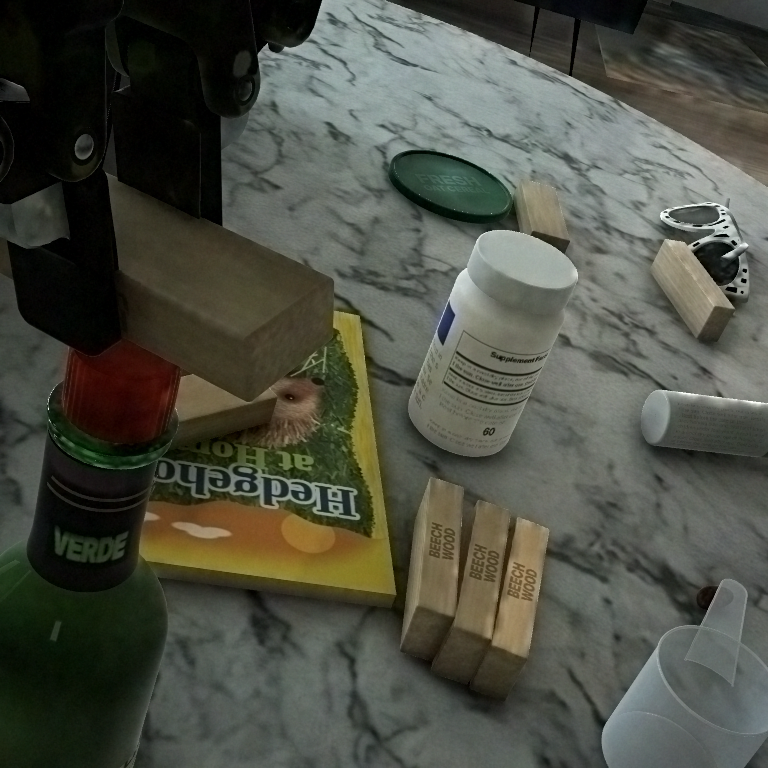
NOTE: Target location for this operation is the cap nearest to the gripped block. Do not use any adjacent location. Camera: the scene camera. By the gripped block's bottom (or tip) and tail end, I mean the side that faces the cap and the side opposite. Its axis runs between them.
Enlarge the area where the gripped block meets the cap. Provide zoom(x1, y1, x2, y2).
zoom(0, 100, 440, 540)
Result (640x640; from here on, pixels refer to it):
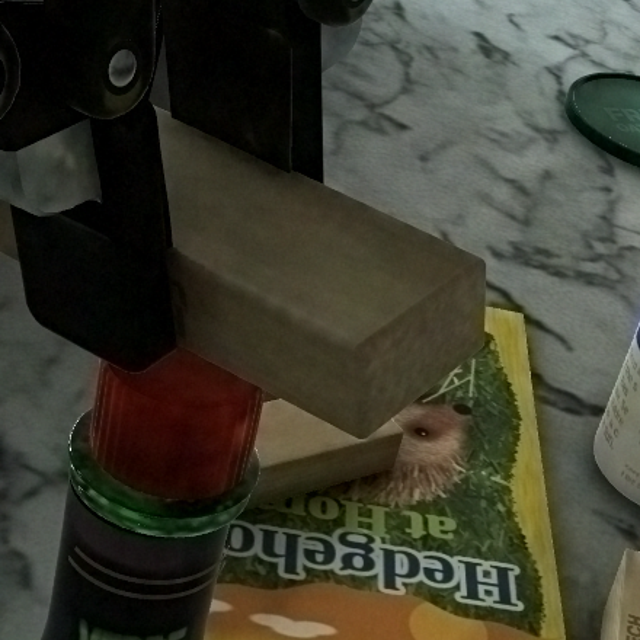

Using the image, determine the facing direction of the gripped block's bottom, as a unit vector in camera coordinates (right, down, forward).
[-0.08, 0.77, 0.64]

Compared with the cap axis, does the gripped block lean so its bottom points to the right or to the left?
Right

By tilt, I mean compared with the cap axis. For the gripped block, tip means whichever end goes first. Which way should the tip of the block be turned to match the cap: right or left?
Left

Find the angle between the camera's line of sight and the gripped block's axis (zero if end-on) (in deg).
54°

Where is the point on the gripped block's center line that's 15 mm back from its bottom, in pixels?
[197, 193]

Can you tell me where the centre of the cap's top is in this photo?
[186, 356]

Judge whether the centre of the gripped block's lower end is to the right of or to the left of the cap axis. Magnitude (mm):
0 mm

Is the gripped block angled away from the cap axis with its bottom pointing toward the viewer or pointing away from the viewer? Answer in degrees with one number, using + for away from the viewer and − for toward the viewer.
3

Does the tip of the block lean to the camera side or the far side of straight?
It leans to the far side, by 3°.

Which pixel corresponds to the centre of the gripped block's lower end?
[203, 287]

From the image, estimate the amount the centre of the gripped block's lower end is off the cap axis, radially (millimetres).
0 mm

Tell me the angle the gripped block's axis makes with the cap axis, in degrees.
13°
